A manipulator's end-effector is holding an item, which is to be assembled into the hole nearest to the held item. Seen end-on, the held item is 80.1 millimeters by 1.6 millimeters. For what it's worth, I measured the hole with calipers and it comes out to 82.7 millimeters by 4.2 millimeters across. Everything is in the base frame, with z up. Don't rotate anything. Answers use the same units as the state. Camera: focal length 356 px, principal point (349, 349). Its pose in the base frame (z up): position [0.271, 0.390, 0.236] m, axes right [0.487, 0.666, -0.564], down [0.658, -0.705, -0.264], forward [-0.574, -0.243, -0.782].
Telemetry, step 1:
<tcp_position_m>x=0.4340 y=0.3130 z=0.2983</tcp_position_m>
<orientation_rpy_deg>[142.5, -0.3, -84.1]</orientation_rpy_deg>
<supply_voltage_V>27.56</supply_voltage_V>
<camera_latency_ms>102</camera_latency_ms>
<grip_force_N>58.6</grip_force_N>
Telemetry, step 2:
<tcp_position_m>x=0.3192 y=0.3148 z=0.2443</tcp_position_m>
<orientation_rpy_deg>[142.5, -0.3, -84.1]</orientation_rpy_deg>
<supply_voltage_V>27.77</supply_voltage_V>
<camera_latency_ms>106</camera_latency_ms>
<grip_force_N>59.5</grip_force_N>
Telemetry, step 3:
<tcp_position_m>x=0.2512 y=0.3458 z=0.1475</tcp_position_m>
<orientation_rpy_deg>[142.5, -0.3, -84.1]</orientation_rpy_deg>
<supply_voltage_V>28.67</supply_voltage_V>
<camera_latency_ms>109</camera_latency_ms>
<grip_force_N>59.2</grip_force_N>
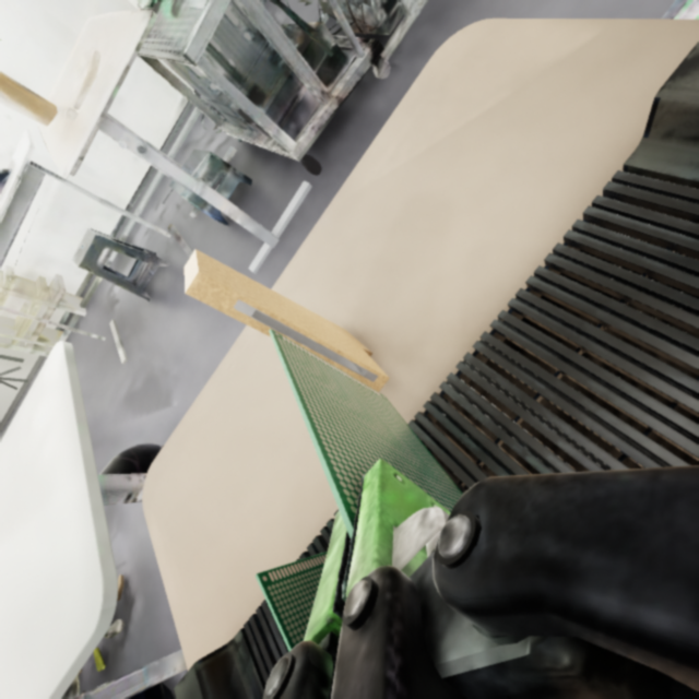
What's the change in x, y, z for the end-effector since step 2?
x=-0.0680 y=0.0310 z=-0.0968

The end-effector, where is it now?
x=0.2512 y=0.3458 z=0.1475

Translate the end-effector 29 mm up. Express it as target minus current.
x=0.0000 y=0.0000 z=0.0290
